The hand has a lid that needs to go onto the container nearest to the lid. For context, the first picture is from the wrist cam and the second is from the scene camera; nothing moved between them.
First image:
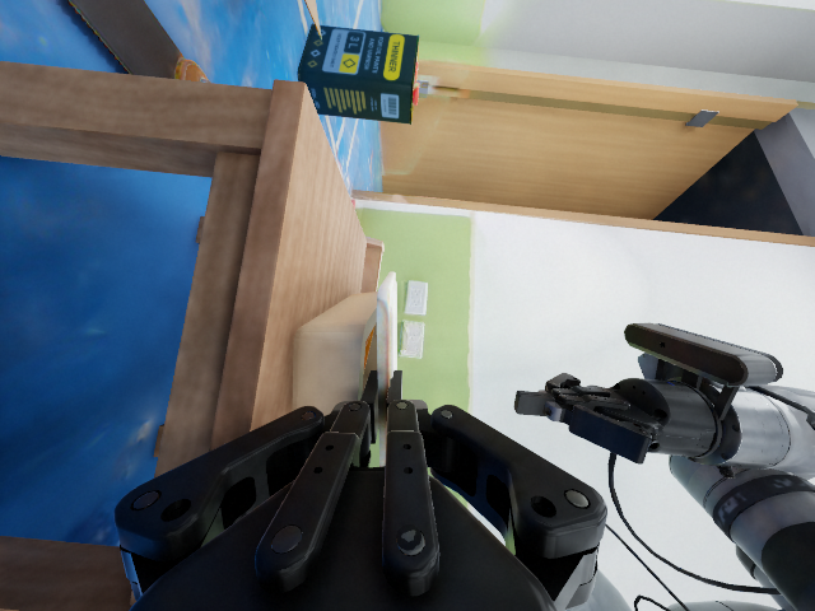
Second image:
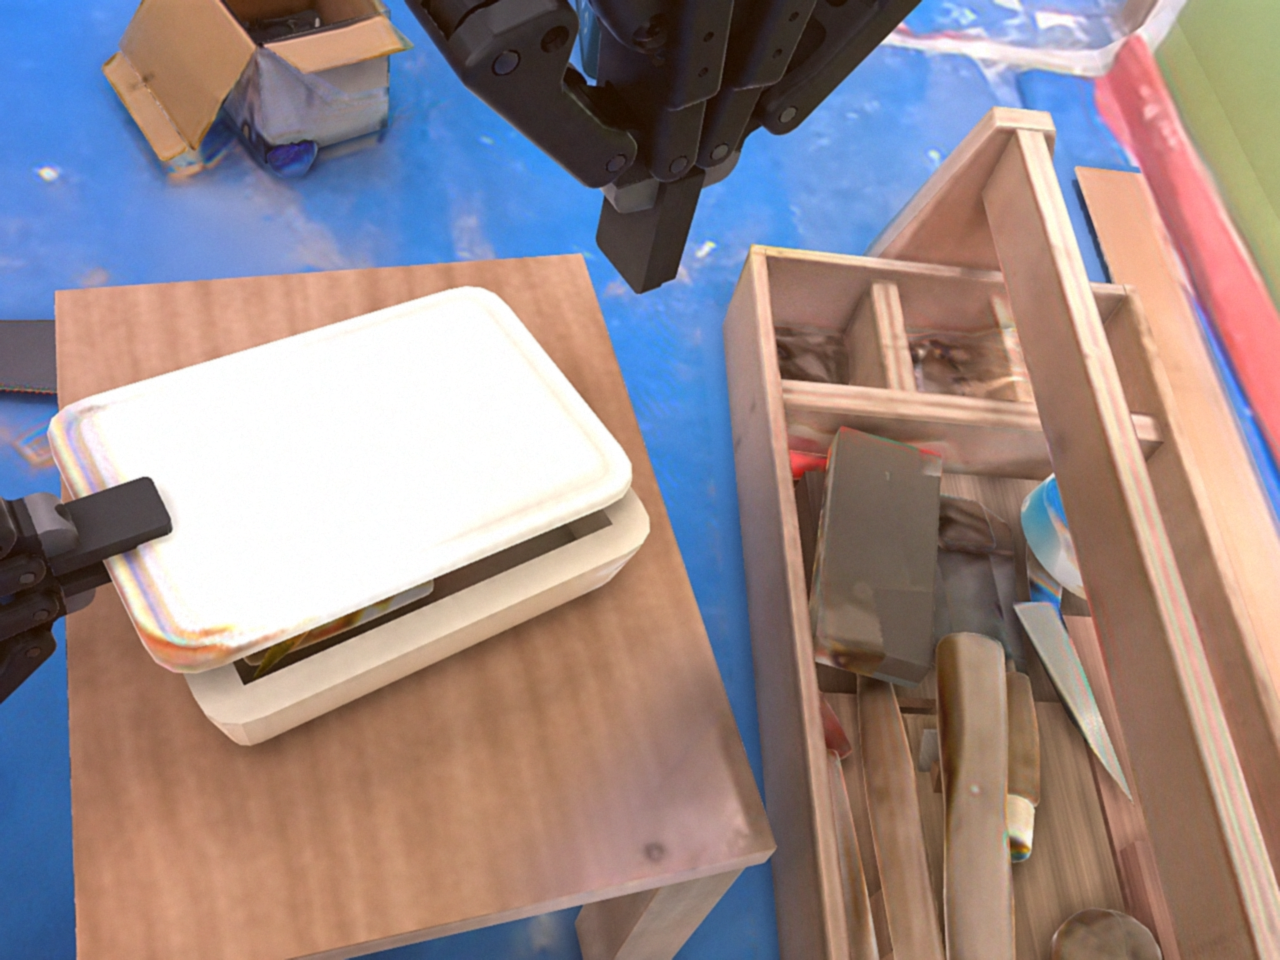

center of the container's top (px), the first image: (375, 364)
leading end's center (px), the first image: (387, 348)
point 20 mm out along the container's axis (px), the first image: (398, 366)
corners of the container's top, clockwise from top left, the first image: (389, 288), (381, 379), (349, 510), (362, 326)
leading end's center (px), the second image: (350, 457)
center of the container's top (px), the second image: (384, 502)
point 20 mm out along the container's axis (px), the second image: (385, 470)
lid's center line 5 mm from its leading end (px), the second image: (350, 447)
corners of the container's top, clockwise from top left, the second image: (85, 466), (516, 319), (666, 536), (212, 741)
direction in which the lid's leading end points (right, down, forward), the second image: [-0.16, 0.64, 0.75]
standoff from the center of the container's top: 8.9 mm
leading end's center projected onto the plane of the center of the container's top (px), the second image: (350, 471)
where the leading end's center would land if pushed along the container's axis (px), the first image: (376, 347)
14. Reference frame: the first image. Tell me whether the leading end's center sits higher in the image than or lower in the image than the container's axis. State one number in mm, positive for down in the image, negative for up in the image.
-14.1
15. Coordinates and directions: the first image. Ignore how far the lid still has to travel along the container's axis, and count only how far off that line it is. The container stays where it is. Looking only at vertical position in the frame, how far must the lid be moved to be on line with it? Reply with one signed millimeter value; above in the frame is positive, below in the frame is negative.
-14.1 mm
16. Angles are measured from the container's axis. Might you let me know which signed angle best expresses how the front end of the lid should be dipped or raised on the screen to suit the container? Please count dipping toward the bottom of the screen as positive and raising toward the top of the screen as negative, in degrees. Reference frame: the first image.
-6°
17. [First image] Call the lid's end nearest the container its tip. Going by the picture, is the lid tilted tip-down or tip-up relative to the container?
tip-down
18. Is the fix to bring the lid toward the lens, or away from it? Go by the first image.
Away from the lens, 11.1 mm.
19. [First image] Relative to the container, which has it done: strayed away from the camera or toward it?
toward
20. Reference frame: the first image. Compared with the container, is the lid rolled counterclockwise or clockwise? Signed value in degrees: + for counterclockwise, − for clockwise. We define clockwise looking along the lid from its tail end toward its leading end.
1
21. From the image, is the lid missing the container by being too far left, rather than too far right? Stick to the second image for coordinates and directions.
Yes
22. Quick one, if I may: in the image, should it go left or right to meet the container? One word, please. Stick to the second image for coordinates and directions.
right
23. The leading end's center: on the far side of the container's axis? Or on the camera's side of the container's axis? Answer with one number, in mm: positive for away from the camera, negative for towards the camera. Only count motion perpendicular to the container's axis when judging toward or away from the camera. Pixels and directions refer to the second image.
13.3
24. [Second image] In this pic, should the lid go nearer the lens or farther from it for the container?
Nearer
